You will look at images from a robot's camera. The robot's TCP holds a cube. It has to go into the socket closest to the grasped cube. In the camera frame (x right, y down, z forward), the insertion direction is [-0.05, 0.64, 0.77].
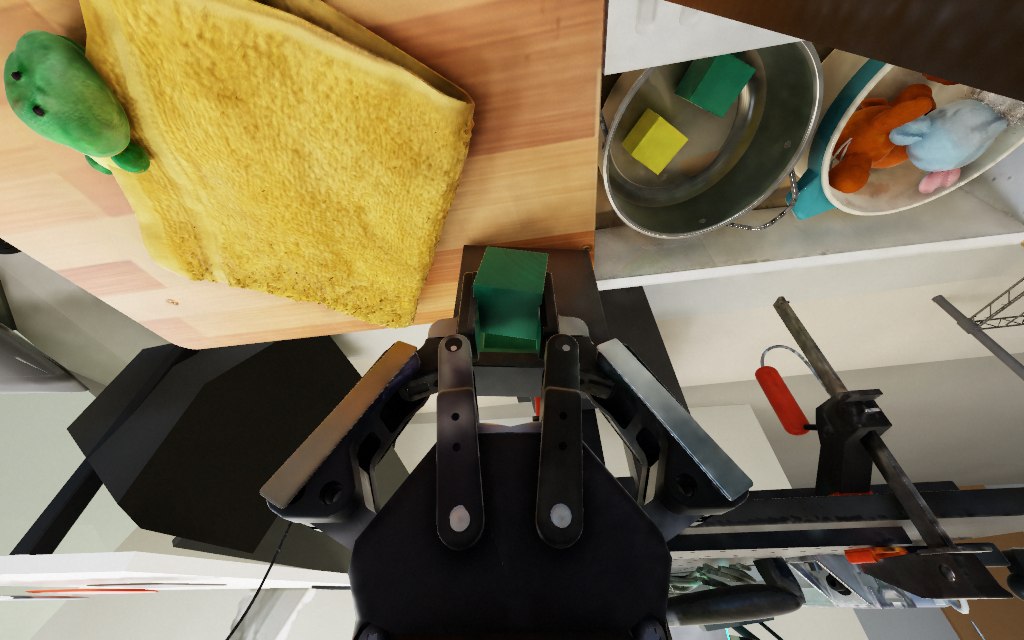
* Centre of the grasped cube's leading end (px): (510, 314)
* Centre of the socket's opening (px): (511, 325)
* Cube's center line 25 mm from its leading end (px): (512, 275)
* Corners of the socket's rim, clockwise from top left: (485, 304), (538, 306), (541, 349), (482, 347)
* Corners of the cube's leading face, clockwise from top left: (487, 292), (542, 299), (536, 340), (475, 332)
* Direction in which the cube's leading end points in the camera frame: [-0.04, 0.69, 0.72]
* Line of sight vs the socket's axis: 39°
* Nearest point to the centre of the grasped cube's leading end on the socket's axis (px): (513, 302)
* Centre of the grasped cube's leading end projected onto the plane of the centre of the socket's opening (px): (508, 338)
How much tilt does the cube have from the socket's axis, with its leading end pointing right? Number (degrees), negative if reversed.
1
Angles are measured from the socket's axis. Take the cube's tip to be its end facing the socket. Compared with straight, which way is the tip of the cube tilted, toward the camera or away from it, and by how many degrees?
Toward the camera, 4°
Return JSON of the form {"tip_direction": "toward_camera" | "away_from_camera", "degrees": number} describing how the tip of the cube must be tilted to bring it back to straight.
{"tip_direction": "away_from_camera", "degrees": 4}
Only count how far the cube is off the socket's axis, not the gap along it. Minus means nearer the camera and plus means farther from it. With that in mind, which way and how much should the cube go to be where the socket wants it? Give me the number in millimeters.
+9.0 mm
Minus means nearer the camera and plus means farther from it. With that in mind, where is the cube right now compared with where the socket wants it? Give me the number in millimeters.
-9.0 mm
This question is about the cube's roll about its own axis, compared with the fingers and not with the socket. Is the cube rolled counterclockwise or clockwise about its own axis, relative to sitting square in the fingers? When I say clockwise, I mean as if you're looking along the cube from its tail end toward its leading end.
Clockwise
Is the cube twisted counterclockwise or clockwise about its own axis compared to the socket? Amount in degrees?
Clockwise, 9°
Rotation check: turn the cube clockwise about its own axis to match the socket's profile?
No
